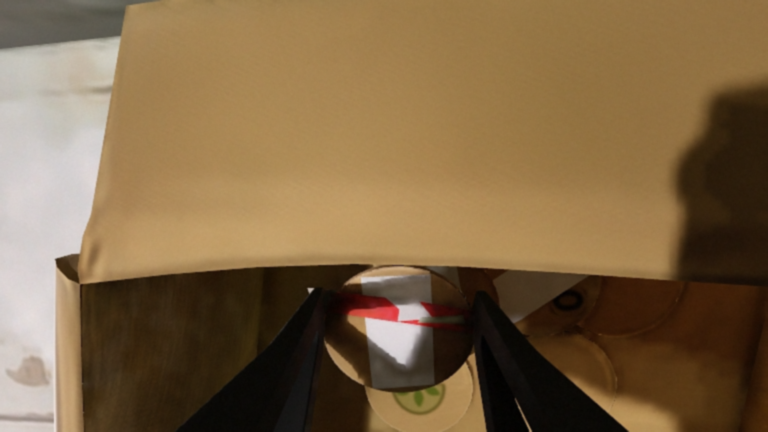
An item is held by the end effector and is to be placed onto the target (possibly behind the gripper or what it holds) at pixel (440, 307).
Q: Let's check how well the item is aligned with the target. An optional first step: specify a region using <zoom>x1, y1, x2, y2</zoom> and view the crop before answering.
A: <zoom>240, 102, 570, 432</zoom>
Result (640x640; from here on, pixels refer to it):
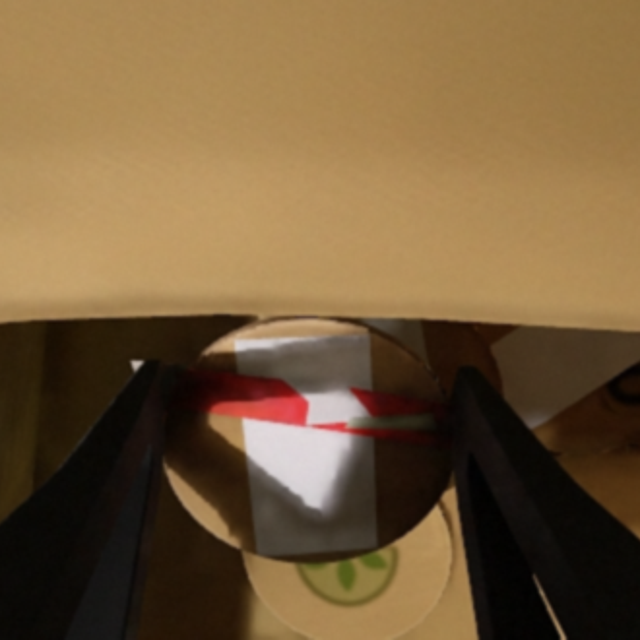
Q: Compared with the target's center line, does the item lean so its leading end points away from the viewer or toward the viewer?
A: Toward
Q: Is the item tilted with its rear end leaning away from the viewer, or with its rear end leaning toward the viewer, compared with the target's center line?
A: Away
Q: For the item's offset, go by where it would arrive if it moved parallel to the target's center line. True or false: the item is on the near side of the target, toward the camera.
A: True
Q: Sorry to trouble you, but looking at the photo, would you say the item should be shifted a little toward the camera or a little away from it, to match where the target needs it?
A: away
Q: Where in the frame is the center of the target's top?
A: (388, 398)
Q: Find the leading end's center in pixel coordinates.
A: (308, 444)
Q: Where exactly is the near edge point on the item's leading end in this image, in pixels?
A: (314, 313)
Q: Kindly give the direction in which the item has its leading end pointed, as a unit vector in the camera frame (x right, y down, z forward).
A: [0.03, -0.34, 0.94]
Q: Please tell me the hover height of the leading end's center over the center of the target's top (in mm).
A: 41 mm
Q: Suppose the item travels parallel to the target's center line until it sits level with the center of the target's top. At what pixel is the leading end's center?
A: (321, 372)
